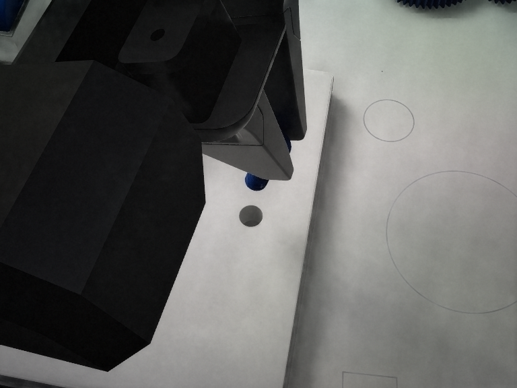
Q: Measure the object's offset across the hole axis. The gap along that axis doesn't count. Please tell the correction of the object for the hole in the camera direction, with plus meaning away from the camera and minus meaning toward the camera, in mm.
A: -4.5 mm
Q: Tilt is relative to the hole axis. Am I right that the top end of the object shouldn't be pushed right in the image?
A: Yes
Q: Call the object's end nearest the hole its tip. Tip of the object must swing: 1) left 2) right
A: 2
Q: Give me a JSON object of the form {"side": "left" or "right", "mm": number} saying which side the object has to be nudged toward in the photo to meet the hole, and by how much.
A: {"side": "left", "mm": 2.5}
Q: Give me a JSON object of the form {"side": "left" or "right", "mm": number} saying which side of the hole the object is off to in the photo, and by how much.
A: {"side": "right", "mm": 2.5}
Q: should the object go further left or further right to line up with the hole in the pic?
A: further left
